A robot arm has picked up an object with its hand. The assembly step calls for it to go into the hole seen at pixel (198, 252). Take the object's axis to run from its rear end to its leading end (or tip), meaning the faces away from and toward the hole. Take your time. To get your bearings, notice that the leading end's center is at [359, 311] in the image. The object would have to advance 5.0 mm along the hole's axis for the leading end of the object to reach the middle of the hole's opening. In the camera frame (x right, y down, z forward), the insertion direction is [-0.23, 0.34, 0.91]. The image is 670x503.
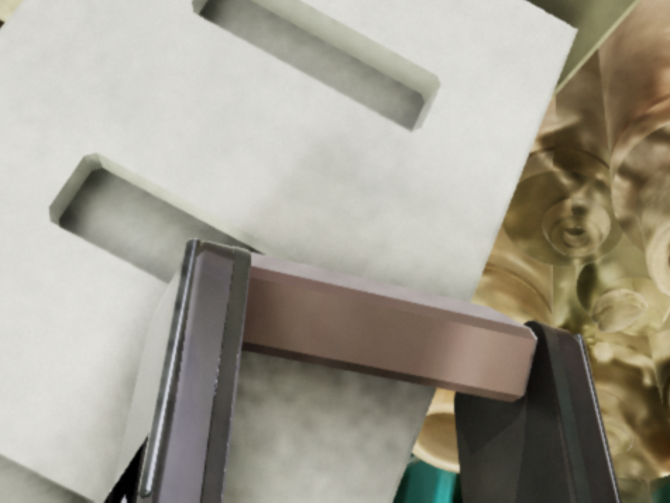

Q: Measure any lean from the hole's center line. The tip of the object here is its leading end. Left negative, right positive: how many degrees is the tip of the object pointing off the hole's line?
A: -5°
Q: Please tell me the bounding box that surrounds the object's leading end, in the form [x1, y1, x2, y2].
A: [207, 245, 493, 370]
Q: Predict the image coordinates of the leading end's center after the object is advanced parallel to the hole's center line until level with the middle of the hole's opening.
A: [351, 313]
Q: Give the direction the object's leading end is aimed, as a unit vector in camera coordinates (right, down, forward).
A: [-0.30, 0.04, 0.95]
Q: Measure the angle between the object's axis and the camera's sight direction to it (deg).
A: 22
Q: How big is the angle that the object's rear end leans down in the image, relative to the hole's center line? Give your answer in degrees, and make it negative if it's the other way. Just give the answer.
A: +17
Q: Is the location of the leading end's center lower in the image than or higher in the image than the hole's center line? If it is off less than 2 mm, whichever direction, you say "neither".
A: lower
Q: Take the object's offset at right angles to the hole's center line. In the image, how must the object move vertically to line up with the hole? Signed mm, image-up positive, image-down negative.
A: +7.6 mm
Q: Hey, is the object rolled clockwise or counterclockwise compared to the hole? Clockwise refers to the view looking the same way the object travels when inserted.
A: counterclockwise
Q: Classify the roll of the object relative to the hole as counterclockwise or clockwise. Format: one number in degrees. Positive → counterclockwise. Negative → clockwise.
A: +15
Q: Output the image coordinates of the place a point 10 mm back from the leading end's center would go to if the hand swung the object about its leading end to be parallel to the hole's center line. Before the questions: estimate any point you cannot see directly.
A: [378, 305]
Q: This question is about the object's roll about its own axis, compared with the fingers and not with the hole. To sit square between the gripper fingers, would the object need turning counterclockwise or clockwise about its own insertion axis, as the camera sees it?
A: Clockwise
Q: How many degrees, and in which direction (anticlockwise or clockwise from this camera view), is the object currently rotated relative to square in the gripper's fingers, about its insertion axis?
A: 2°, anticlockwise
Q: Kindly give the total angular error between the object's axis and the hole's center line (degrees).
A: 18
